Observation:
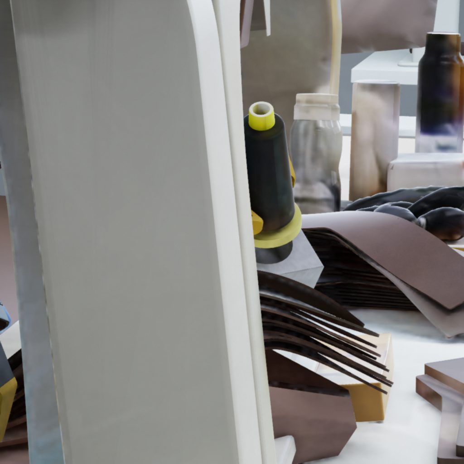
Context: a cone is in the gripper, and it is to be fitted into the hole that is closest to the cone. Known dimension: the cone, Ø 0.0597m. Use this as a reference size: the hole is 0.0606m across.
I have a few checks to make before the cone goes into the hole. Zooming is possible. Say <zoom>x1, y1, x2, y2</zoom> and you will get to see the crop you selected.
<zoom>160, 80, 420, 340</zoom>
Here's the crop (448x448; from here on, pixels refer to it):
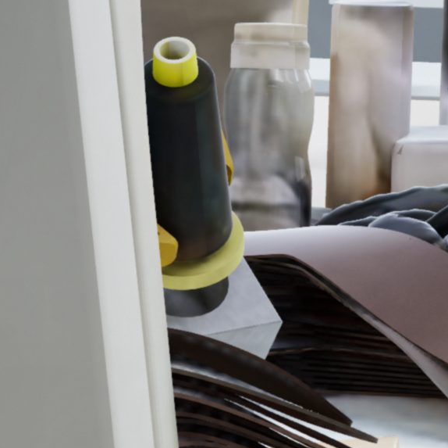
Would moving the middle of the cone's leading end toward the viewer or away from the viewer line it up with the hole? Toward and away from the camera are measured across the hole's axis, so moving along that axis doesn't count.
Toward
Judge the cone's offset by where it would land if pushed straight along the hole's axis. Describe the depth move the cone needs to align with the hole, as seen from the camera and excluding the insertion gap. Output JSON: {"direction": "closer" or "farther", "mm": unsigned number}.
{"direction": "closer", "mm": 2.2}
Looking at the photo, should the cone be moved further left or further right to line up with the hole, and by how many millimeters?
Further left, 1.6 mm
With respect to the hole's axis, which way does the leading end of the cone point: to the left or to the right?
Right
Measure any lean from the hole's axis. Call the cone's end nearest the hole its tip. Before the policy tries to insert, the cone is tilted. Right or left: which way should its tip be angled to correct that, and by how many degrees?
Left, 19 degrees
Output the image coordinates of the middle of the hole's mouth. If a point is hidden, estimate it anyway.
[171, 271]
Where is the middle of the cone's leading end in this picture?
[184, 248]
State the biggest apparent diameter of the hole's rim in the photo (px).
121
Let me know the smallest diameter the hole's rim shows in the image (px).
83
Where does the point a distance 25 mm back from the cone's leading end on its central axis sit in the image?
[182, 211]
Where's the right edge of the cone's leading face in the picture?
[242, 258]
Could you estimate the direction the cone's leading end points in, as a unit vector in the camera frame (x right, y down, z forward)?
[0.05, 0.73, 0.69]
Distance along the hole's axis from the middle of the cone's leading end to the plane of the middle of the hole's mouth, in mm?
16.2 mm
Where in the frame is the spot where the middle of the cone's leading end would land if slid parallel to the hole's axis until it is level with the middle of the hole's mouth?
[175, 269]
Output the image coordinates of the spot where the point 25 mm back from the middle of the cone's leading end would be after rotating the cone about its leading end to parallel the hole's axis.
[198, 214]
